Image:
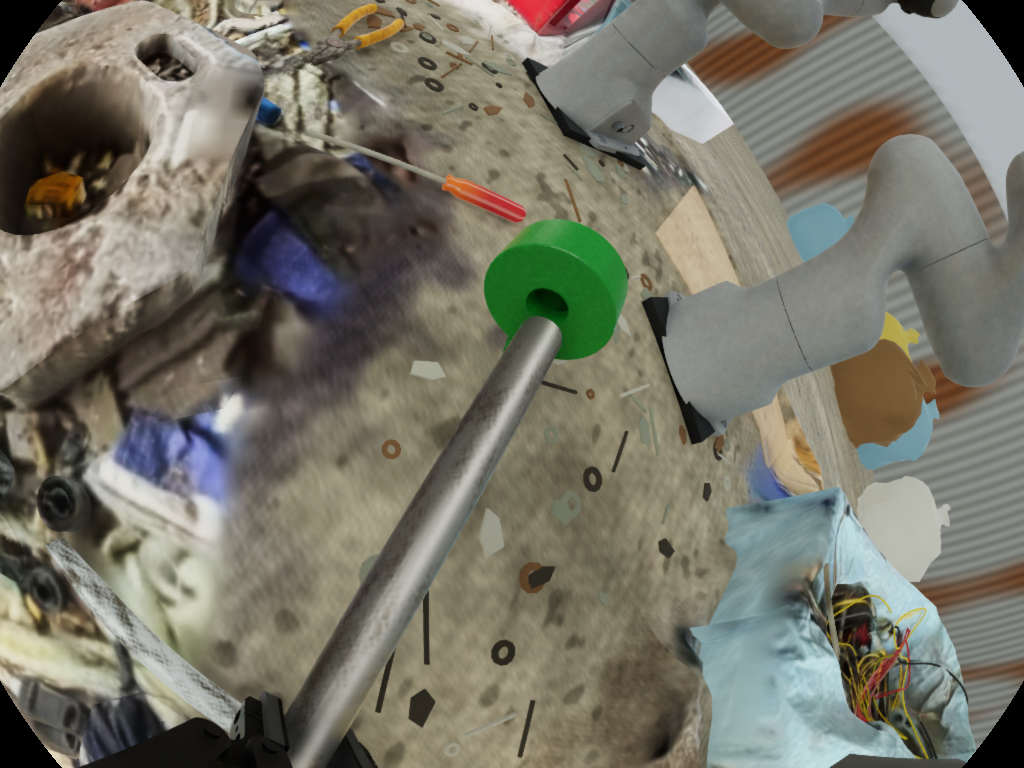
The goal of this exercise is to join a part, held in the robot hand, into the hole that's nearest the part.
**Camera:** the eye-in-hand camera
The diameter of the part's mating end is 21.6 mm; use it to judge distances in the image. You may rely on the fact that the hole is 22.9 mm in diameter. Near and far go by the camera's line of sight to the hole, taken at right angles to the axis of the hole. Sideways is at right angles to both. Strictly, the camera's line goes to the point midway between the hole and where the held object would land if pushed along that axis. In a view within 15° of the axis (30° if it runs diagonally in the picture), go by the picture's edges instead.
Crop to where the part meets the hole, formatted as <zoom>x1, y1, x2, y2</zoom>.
<zoom>420, 240, 620, 440</zoom>
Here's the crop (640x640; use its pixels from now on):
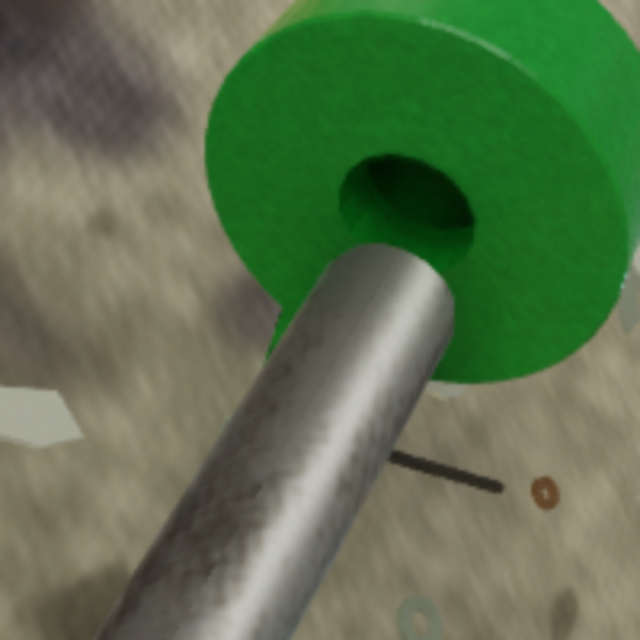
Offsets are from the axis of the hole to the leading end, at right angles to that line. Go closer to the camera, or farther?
Closer.
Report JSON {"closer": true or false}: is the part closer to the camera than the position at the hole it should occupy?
{"closer": false}
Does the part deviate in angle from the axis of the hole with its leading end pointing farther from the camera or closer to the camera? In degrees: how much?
Closer, 6°
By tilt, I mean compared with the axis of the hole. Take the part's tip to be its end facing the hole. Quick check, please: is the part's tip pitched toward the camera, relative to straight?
Yes
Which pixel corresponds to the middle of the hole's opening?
(405, 215)
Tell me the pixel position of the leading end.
(394, 292)
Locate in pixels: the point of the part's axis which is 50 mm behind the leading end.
(246, 548)
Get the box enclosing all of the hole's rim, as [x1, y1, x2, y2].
[338, 153, 475, 274]
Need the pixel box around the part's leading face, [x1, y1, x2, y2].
[332, 240, 457, 341]
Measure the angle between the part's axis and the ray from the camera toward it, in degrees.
51°
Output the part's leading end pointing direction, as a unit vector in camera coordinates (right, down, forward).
[0.43, -0.74, 0.51]
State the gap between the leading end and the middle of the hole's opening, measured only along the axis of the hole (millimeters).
13.6 mm
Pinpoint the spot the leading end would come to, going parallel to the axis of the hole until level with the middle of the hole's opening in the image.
(424, 241)
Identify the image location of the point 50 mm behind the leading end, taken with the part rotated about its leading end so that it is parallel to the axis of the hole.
(256, 530)
